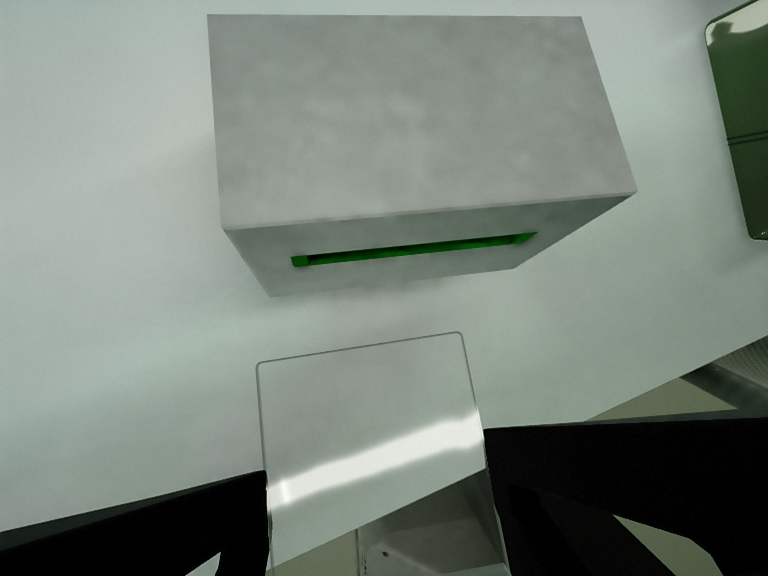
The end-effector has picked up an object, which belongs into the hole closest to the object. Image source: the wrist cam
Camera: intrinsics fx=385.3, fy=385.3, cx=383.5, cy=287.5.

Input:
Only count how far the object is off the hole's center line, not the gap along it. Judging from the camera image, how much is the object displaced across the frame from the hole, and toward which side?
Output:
18.3 mm toward the left
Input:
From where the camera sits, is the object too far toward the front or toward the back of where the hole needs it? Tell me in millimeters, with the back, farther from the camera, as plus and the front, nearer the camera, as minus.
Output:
-1.8 mm
